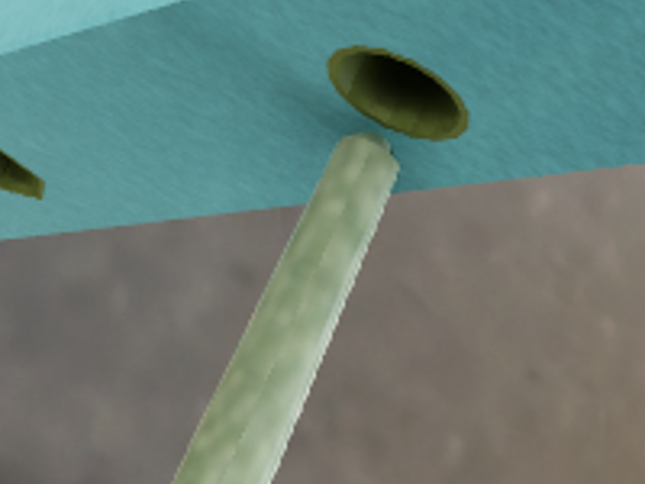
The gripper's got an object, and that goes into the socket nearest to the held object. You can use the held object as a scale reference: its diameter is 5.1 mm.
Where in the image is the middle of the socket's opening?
(397, 95)

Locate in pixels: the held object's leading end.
(375, 141)

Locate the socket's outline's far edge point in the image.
(385, 122)

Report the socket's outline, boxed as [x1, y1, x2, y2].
[336, 52, 459, 135]

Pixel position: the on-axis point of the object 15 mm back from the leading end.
(273, 367)

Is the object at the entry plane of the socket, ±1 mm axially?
Yes

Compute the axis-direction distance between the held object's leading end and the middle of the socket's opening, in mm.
0.3 mm

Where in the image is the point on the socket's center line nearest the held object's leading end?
(396, 99)

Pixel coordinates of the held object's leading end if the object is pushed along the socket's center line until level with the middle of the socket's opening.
(376, 137)

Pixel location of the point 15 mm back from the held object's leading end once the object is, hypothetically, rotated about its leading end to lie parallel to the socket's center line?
(273, 366)

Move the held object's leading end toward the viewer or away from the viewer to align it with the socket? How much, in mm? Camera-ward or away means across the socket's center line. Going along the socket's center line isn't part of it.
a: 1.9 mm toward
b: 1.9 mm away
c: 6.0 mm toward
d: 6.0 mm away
c

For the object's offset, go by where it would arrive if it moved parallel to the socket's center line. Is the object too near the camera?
No
